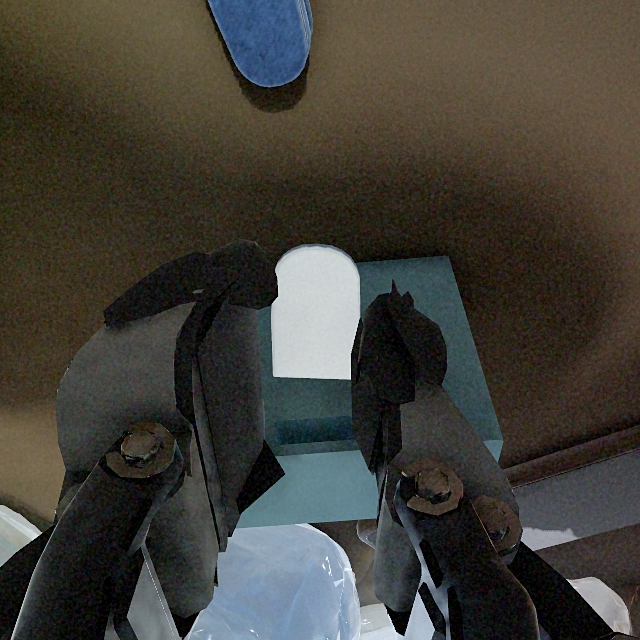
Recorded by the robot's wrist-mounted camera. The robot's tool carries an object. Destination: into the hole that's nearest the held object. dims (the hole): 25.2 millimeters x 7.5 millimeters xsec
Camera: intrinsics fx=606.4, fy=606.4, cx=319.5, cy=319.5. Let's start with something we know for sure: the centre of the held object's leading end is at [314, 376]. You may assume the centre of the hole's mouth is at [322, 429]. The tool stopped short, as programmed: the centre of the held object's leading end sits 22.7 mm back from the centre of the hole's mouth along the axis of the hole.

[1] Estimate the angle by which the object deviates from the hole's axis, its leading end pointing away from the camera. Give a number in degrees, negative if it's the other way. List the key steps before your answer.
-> Leading end at [314, 376]
30 mm back along its center line: [316, 274]
If it were straight, that would be at [303, 281]
The difference has a component of 6.7 px farther from the camera
At about 3.32 px/mm, that's 6.7 / 3.32 = 2.0 mm
Its tail end leans asin(2.0 / 30) = 4° that way, so its leading end points closer to the camera
Answer: -4

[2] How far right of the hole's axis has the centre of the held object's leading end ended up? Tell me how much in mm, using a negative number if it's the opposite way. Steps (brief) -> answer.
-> Leading end at [314, 376], hole at [322, 429]
Gap along the axis ≈ 22.7 mm
Pushed straight in, it lands at [321, 430]
Its miss has a component of 1.3 px left
Scale that way ≈ 3.82 px/mm
Offset = 1.3 / 3.82 = 0.3 mm
Answer: -0.3

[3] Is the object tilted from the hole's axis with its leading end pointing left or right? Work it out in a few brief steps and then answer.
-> Leading end at [314, 376]
30 mm back along its center line: [316, 274]
If it were straight, that would be at [303, 281]
The difference has a component of 14.2 px right
At about 4.97 px/mm, that's 14.2 / 4.97 = 2.9 mm
Its tail end leans asin(2.9 / 30) = 6° that way, so its leading end points left
Answer: Left

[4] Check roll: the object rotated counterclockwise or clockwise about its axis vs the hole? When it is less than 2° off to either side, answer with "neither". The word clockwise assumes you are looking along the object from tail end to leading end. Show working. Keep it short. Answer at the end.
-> Across its leading end, its midline runs from [273, 374] to [355, 377]
Matched to the hole, that would run from [273, 376] to [355, 375]
So it's rolled about 4° clockwise
Answer: Clockwise

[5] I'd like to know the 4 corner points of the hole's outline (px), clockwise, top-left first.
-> [274, 421], [368, 414], [371, 438], [274, 445]

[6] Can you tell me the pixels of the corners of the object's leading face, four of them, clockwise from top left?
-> [273, 371], [355, 374], [355, 380], [273, 377]

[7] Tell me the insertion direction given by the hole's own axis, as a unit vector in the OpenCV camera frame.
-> [0.07, 0.69, 0.72]

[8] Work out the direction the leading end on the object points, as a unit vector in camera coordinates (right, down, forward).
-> [-0.02, 0.75, 0.66]

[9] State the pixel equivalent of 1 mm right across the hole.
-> 3.8
